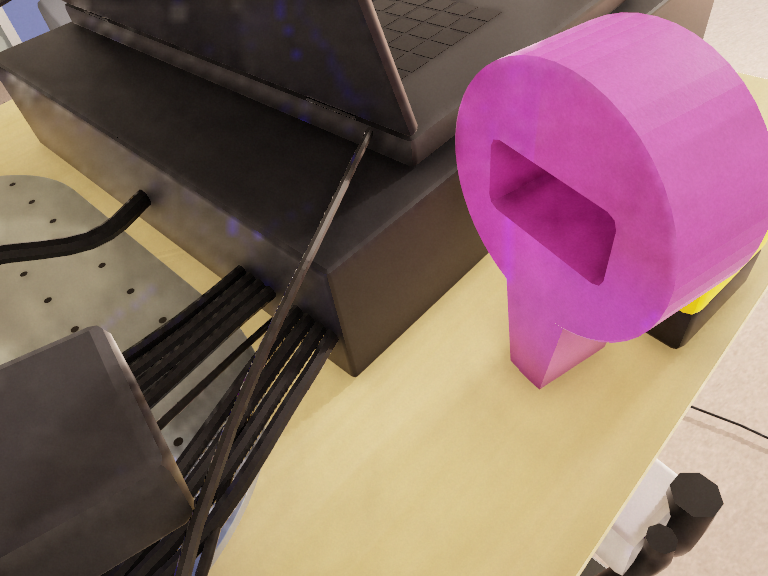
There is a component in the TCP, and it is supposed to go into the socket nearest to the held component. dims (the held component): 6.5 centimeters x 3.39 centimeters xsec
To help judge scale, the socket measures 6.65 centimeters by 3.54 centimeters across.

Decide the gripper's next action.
Tilt the component's back end 6° away from the viewer, pivoting on its leading end. Shift the component 2.2 mm toward the bottom of the picture. Then guide it straight in.
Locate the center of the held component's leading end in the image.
(150, 413)
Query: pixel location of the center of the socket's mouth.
(544, 210)
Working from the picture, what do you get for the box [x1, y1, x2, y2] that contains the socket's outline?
[488, 134, 619, 290]
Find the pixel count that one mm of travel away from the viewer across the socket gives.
1.5
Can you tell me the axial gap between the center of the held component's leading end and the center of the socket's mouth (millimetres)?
158.5 mm
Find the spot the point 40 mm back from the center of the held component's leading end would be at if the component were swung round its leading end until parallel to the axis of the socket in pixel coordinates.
(18, 483)
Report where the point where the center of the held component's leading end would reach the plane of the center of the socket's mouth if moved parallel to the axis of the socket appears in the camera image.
(541, 205)
